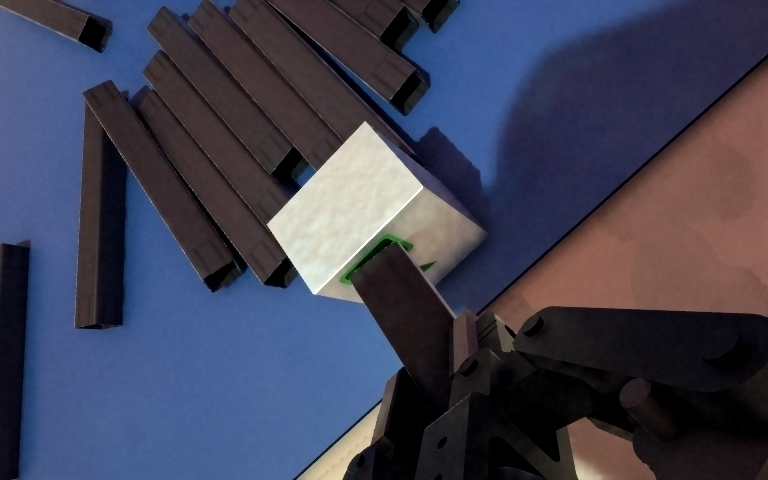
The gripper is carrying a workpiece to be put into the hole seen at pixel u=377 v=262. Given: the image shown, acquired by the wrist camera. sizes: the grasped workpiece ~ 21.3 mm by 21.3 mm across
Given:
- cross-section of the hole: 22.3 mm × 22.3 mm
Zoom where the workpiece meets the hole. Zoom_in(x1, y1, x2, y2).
zoom_in(300, 160, 520, 380)
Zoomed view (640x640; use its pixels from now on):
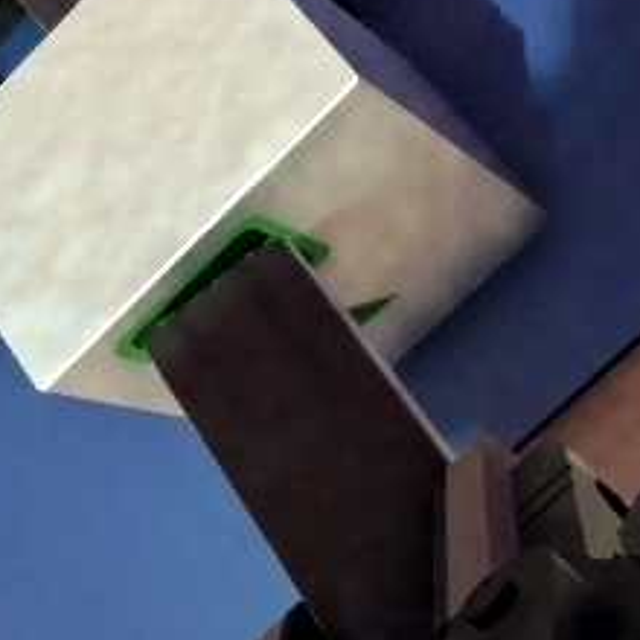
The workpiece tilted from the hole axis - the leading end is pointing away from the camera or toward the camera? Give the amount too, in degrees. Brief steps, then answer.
Leading end at (239, 317)
30 mm back along its center line: (372, 509)
If it were straight, that would be at (386, 509)
The difference has a component of 6.8 px toward the camera
At about 2.38 px/mm, that's 6.8 / 2.38 = 2.9 mm
Its tail end leans asin(2.9 / 30) = 6° that way, so its leading end points away from the camera
Answer: 6° away
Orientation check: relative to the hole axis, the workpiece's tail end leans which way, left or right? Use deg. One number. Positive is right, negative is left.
-2
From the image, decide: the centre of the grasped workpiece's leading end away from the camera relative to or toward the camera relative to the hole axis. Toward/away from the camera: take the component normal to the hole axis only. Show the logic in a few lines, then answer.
Leading end at (239, 317), hole at (226, 299)
Gap along the axis ≈ 8.8 mm
Pushed straight in, it lands at (200, 265)
Its miss has a component of 42.2 px toward the camera
Scale that way ≈ 3.34 px/mm
Offset = 42.2 / 3.34 = 12.6 mm
Answer: Toward
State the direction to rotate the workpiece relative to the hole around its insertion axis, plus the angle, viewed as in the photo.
counterclockwise, 10°
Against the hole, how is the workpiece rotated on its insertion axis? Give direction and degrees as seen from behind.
Clockwise 10°
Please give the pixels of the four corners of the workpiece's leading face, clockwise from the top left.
(134, 341), (278, 230), (336, 294), (205, 395)
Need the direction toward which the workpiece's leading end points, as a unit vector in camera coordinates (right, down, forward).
[-0.50, -0.69, 0.53]
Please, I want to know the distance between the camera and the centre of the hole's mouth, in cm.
20.8 cm
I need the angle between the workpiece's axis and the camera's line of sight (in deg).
61
